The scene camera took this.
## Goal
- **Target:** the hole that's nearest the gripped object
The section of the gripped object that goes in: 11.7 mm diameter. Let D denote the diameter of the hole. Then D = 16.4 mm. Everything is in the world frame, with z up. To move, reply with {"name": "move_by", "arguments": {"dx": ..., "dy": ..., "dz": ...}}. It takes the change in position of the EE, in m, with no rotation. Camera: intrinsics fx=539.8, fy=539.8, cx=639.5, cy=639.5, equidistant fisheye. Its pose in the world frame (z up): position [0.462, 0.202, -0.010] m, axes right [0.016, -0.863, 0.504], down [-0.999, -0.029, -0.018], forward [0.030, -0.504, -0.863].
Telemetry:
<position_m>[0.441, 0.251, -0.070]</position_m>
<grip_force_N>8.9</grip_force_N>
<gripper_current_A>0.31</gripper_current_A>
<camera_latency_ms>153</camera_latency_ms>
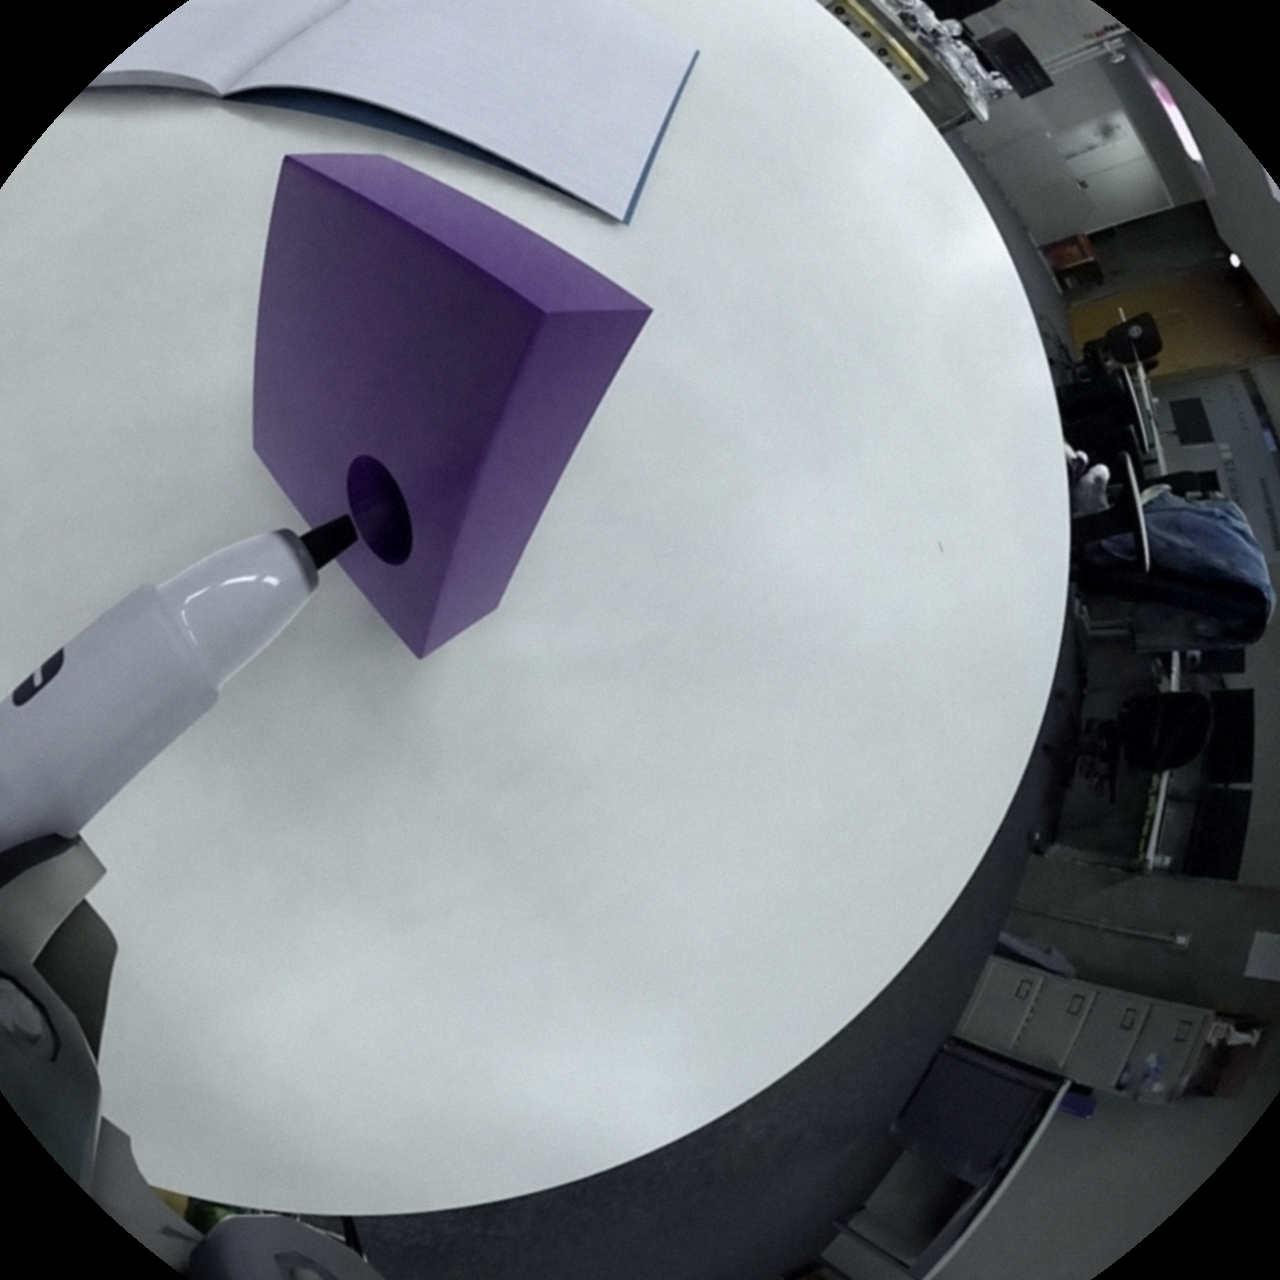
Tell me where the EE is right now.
[0.441, 0.251, -0.070]
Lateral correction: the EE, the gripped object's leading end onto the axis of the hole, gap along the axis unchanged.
{"name": "move_by", "arguments": {"dx": 0.000, "dy": 0.001, "dz": -0.002}}
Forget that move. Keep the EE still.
{"name": "move_by", "arguments": {"dx": 0.000, "dy": 0.000, "dz": 0.000}}
